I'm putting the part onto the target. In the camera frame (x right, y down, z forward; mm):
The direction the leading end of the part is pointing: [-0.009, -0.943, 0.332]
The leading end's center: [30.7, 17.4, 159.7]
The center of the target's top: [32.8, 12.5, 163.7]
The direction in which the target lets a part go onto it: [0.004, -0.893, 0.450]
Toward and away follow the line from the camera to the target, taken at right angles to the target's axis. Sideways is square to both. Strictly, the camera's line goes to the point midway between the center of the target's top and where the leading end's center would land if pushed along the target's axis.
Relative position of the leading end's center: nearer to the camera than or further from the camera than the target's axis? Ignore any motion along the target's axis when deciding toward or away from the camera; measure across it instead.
nearer
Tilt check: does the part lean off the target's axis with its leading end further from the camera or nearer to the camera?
nearer
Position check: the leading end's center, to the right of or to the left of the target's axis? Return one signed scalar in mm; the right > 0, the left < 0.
-1.7
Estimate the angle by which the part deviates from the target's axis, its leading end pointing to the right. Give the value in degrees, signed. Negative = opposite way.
1
